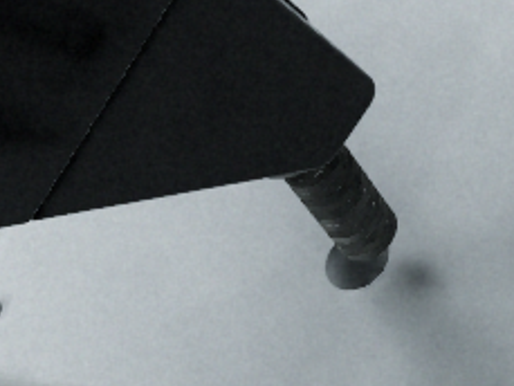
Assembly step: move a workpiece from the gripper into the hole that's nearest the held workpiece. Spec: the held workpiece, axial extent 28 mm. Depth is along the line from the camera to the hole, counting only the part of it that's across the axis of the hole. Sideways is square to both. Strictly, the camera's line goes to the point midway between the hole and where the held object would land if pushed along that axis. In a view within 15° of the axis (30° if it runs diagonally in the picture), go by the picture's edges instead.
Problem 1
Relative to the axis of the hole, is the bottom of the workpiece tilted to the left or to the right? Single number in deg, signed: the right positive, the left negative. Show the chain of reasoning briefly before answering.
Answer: Bottom at (368, 233)
10 mm back along its center line: (333, 187)
If it were straight, that would be at (332, 188)
The difference has a component of 1.2 px to the right
At about 8.4 px/mm, that's 1.2 / 8.4 = 0.1 mm
Its top leans asin(0.1 / 10) = 1° that way, so its bottom points to the left
Answer: -1
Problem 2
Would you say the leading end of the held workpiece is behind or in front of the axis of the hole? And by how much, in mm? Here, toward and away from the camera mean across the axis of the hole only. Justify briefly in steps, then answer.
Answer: Bottom at (368, 233), hole at (356, 258)
Gap along the axis ≈ 5.5 mm
Pushed straight in, it lands at (387, 257)
Its miss has a component of 18.8 px toward the viewer
Scale that way ≈ 5.96 px/mm
Offset = 18.8 / 5.96 = 3.2 mm
Answer: 3.2 mm in front
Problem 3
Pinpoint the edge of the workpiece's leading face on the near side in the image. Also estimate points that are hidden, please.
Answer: (385, 253)
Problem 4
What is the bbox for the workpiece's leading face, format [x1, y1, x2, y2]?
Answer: [339, 206, 399, 262]
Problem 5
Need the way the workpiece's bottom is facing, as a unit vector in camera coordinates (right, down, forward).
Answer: [0.48, 0.66, 0.58]
